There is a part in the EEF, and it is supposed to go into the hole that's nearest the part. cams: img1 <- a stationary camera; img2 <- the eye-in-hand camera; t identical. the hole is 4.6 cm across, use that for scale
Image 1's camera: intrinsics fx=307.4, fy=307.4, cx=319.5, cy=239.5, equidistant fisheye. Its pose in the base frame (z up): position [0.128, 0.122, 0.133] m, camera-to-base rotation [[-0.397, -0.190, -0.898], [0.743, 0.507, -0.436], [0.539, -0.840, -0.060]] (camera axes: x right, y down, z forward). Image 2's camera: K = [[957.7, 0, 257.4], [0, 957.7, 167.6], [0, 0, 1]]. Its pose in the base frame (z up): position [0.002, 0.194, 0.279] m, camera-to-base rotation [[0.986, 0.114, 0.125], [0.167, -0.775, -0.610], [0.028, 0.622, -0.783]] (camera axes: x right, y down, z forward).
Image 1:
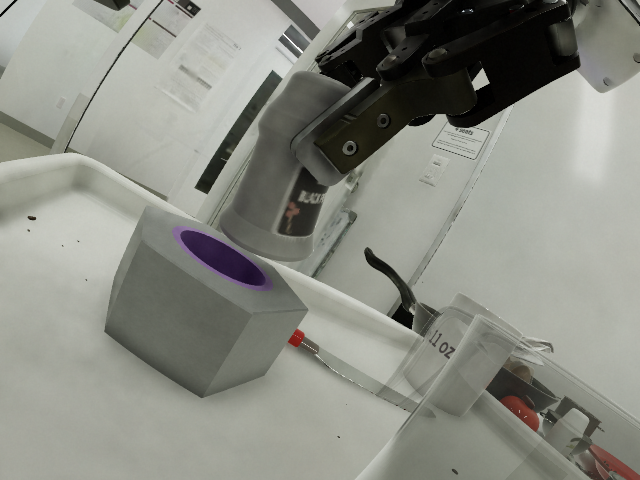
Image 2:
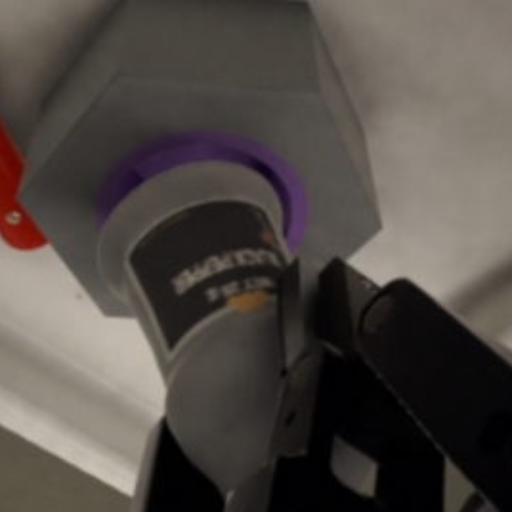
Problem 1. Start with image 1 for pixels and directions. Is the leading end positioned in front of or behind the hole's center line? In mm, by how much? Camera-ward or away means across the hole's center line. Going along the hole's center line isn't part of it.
3.5 mm in front

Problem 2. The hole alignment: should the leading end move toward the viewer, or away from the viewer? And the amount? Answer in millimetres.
3.5 mm away

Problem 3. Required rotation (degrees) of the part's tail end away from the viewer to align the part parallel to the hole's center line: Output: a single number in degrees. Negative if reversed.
16

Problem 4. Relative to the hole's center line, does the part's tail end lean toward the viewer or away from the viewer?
Toward

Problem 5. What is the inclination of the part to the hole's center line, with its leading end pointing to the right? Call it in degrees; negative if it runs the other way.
11

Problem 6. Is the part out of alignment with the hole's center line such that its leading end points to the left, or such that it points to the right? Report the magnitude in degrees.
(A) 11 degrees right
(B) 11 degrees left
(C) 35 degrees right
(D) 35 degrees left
A
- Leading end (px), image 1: (265, 234)
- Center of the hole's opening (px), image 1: (223, 256)
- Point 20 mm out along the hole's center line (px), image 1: (245, 220)
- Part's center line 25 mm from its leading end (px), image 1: (285, 183)
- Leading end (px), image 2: (190, 234)
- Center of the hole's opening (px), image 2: (202, 215)
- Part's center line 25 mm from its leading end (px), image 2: (225, 311)
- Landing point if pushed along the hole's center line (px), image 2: (192, 180)
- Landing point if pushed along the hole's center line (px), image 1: (243, 271)

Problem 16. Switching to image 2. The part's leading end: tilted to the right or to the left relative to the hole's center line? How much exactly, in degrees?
19 degrees left

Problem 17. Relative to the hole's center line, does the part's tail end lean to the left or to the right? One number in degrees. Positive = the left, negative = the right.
-19
